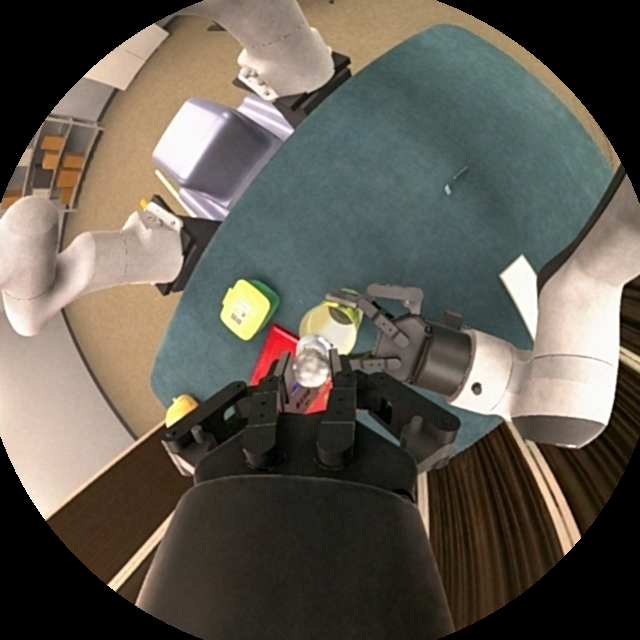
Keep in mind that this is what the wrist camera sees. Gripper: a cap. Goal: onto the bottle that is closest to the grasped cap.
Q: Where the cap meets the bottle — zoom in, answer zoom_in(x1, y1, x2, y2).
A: zoom_in(260, 300, 360, 400)
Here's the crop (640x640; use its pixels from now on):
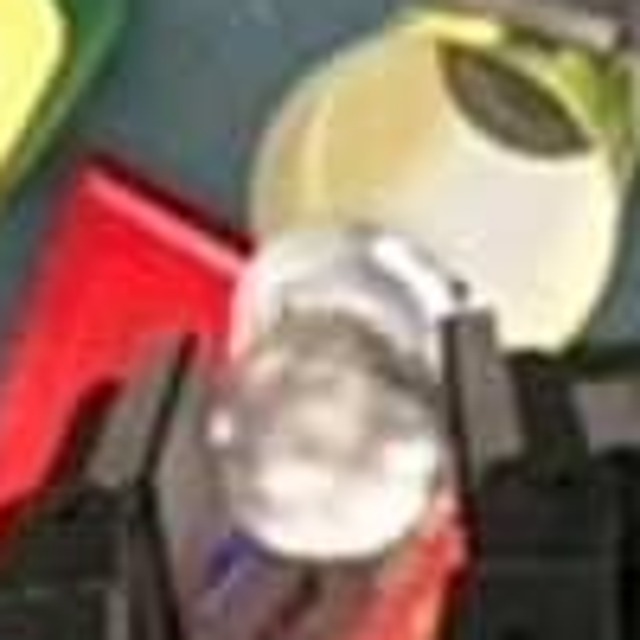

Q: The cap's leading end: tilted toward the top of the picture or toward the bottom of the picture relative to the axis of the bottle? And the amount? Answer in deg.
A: Down, 3.3°
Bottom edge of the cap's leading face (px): (332, 521)
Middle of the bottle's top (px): (322, 367)
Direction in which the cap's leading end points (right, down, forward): [0.00, -0.20, 0.98]

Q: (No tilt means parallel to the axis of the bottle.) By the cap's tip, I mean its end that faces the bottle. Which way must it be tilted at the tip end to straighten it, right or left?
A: right
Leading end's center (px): (331, 417)

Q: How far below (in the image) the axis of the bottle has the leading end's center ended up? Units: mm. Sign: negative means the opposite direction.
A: 1

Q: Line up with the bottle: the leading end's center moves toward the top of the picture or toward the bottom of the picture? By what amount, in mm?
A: Up, 1 mm
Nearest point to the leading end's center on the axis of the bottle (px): (291, 409)
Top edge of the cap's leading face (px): (329, 307)
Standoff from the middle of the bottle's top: 13 mm
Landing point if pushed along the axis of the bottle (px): (359, 375)
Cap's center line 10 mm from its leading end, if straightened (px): (305, 454)

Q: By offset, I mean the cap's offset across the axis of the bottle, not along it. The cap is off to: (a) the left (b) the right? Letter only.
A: b
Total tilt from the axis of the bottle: 15.5°
